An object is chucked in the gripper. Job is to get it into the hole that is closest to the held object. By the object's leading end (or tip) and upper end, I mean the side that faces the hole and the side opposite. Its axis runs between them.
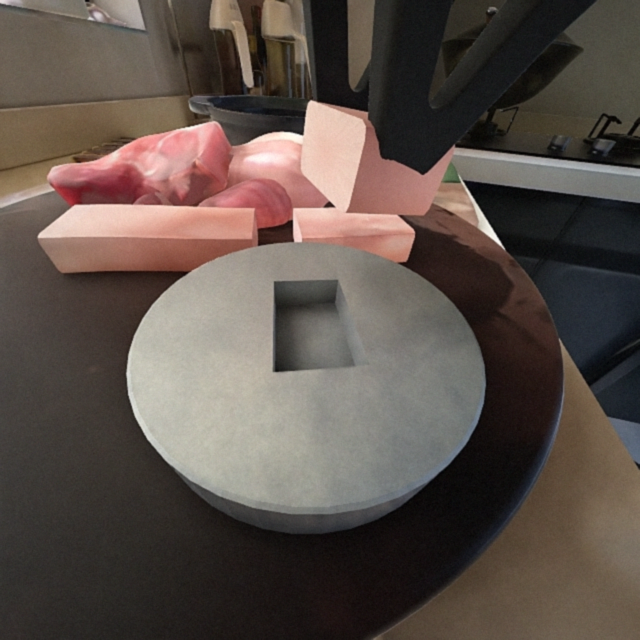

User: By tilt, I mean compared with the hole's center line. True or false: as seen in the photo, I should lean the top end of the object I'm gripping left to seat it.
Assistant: True
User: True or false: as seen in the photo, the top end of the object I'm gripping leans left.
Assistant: False
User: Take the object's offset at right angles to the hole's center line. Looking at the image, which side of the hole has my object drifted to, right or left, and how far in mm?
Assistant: Right, 8.6 mm
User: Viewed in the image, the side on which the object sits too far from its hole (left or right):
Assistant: Right
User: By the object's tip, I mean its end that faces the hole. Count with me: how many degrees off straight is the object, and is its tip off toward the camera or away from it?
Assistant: 2 degrees, toward the camera.
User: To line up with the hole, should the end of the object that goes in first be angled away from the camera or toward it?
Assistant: away
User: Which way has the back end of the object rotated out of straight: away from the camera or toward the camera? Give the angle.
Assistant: Away from the camera, 2°
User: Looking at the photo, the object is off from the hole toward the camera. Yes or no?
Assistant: No
